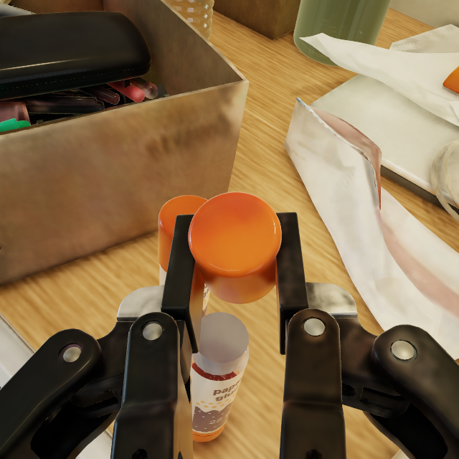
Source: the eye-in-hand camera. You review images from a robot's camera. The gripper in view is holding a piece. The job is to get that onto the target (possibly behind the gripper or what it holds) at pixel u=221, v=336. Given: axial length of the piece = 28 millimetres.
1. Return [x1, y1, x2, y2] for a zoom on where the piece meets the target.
[100, 160, 370, 430]
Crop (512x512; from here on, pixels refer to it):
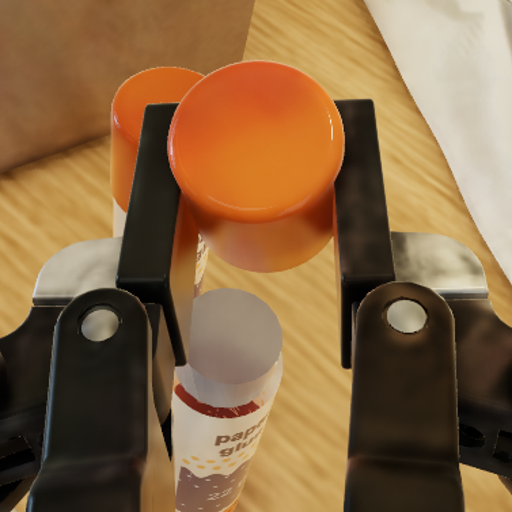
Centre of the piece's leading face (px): [267, 199]
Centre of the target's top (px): [230, 334]
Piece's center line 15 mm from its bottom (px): [261, 167]
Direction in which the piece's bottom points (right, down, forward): [0.08, 0.41, 0.91]
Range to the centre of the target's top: 18.0 cm
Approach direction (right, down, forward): [-0.12, 0.65, 0.75]
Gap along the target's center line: 36 mm
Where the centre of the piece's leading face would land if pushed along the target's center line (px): [242, 304]

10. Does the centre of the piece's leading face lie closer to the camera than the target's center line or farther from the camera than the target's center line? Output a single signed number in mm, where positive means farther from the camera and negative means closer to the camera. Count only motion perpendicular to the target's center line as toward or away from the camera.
7

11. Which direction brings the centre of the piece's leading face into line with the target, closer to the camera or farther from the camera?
Closer

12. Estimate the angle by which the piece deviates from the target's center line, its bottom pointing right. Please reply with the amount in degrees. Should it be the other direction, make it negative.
8

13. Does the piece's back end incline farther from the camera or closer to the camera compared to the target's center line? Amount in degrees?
19° closer

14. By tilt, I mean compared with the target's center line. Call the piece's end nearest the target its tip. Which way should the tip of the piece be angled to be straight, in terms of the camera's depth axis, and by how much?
Toward the camera, 19°
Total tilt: 20°
